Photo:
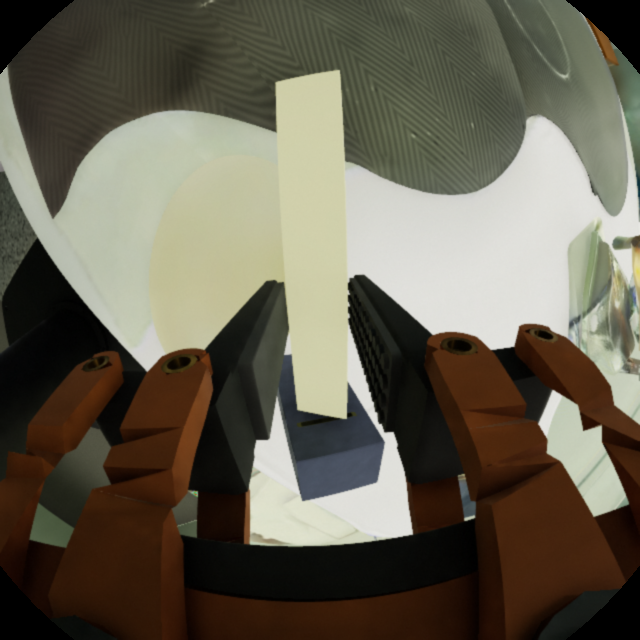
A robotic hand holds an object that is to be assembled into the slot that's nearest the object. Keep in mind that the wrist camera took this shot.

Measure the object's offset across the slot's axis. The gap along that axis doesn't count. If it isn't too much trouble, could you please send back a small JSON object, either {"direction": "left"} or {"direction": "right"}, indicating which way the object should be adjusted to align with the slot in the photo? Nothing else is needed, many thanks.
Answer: {"direction": "right"}
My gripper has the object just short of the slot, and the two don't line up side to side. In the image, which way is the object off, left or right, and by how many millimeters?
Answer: Left, 2.6 mm
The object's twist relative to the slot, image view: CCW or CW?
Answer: CW
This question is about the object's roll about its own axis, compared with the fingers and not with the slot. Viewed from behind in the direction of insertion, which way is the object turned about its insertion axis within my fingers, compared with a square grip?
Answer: Clockwise
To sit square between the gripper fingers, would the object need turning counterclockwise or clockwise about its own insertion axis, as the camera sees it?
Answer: Counterclockwise
